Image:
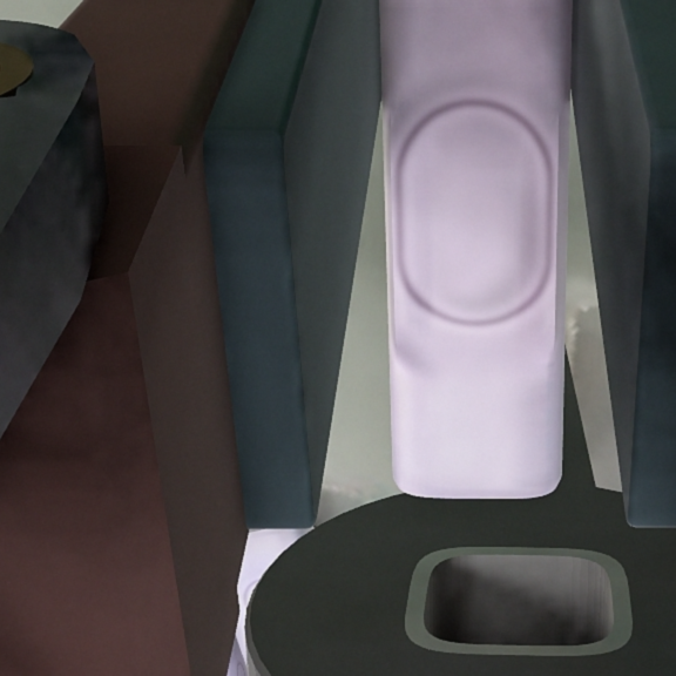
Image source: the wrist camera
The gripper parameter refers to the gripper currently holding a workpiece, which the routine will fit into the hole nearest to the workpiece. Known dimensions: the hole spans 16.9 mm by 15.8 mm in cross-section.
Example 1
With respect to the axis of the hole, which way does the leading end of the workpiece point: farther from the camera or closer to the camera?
Farther

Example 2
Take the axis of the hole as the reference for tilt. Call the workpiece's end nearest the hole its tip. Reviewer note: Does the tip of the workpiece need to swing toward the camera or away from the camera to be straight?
The tip needs to swing 2.0° toward the camera.

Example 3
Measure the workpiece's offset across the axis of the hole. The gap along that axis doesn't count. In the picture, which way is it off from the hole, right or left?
left

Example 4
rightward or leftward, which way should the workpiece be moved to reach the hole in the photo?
rightward

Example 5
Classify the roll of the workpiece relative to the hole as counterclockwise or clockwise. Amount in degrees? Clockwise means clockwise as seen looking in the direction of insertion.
Counterclockwise, 0.7 degrees

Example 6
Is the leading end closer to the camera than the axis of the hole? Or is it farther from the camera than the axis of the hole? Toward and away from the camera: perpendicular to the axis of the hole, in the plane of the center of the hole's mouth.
Closer
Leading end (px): (478, 468)
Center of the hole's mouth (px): (519, 598)
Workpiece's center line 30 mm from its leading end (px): (477, 120)
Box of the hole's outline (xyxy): [423, 554, 613, 645]
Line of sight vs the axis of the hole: 59.2 degrees
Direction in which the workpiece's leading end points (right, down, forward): [0.00, 0.92, 0.38]
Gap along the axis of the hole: 15 mm
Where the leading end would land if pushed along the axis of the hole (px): (478, 622)
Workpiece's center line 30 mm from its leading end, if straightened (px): (477, 117)
